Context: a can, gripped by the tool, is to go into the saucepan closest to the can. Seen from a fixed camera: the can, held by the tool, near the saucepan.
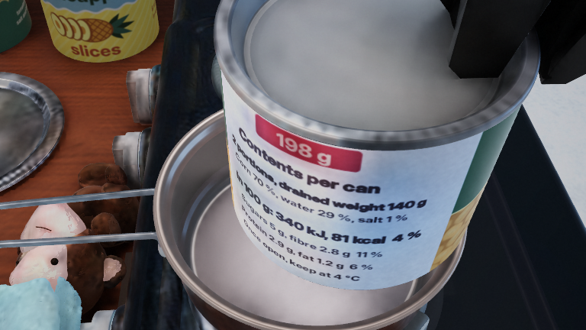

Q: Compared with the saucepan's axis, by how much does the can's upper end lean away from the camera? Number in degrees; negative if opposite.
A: -5
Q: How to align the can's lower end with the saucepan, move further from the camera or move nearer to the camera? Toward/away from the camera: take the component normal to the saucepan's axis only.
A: further
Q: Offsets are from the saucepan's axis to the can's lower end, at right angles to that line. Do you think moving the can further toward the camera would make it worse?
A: Yes
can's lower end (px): (350, 184)
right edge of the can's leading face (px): (470, 199)
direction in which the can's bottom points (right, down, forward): [-0.01, 0.63, 0.78]
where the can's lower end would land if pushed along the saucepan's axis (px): (344, 223)
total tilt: 5°
